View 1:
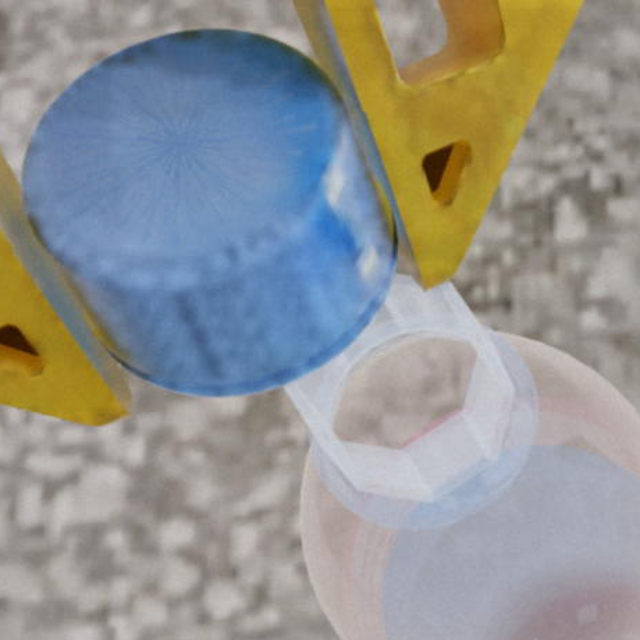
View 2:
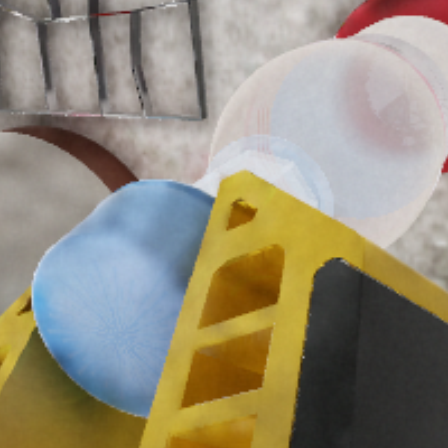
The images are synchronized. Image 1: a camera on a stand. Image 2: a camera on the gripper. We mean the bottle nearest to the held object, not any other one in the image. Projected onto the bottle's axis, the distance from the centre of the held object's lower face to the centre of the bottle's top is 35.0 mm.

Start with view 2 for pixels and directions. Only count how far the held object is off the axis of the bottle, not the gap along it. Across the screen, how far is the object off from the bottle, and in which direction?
5 mm to the right

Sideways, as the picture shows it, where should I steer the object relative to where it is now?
Further left

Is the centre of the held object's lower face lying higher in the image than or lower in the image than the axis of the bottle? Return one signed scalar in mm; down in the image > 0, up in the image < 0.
-5

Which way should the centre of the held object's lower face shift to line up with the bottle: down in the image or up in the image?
Down

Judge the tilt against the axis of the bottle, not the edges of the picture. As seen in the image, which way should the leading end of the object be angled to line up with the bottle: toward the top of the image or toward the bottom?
bottom

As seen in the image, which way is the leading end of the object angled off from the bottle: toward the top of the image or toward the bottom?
top
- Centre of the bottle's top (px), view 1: (387, 362)
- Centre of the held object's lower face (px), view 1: (245, 269)
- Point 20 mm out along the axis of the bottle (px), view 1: (340, 289)
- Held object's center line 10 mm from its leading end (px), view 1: (213, 206)
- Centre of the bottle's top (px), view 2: (234, 229)
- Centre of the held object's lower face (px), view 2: (179, 269)
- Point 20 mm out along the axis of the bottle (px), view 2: (192, 263)
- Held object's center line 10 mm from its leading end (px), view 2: (149, 302)
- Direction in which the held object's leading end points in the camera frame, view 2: [0.40, -0.47, 0.79]
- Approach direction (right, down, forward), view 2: [0.40, -0.32, 0.86]
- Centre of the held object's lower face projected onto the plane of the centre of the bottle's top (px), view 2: (257, 208)
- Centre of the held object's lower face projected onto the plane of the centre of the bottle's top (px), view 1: (344, 401)
